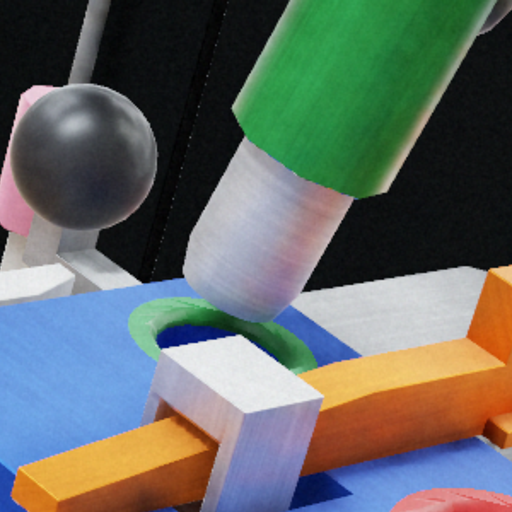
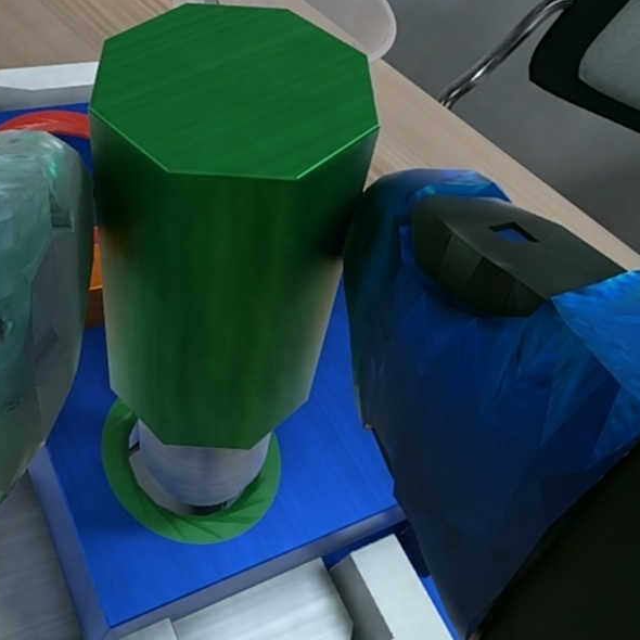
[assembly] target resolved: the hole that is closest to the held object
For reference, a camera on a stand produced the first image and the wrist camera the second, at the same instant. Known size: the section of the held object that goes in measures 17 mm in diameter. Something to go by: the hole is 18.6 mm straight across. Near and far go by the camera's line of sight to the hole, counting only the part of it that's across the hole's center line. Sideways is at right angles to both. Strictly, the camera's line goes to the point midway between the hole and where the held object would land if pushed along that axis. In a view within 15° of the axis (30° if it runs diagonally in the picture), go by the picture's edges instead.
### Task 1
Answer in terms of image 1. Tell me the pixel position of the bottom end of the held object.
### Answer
[228, 294]
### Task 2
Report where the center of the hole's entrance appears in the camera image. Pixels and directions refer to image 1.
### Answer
[223, 345]
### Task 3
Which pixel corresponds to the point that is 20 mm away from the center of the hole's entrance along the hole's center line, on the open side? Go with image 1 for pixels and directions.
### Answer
[261, 216]
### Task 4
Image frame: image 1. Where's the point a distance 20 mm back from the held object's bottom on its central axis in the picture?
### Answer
[296, 173]
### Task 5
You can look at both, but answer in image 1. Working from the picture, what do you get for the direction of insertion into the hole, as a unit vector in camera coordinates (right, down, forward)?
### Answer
[-0.28, 0.86, 0.43]
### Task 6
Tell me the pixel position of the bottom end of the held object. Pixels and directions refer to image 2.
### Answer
[202, 455]
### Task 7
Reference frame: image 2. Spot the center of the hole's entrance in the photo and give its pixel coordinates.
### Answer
[193, 449]
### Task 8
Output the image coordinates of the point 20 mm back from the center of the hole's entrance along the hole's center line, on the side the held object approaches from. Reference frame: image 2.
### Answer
[231, 382]
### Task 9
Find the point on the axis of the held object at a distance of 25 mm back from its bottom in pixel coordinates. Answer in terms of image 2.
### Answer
[211, 353]
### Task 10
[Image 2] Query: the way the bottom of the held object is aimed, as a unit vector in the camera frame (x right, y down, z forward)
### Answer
[-0.04, 0.68, 0.73]
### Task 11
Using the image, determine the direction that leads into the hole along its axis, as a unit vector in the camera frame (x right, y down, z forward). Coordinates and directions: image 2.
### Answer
[-0.25, 0.63, 0.73]
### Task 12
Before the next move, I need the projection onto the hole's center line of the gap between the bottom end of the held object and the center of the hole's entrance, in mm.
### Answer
6.1
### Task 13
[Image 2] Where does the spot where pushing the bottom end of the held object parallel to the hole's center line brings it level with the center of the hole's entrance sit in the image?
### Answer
[191, 473]
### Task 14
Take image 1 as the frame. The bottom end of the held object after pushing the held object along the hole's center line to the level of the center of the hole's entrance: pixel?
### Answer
[217, 332]
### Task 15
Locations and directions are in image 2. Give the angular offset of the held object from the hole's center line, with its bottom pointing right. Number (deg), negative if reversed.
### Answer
12
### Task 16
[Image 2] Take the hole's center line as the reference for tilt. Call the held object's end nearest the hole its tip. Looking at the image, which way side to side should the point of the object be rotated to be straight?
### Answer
Left
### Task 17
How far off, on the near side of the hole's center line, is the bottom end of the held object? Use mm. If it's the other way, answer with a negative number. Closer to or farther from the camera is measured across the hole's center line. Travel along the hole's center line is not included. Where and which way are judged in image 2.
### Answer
3.4
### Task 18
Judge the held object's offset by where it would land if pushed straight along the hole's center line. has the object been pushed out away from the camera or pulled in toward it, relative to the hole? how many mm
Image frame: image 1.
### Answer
pushed out away from the camera, 3.5 mm
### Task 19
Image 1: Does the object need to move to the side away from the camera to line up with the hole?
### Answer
No
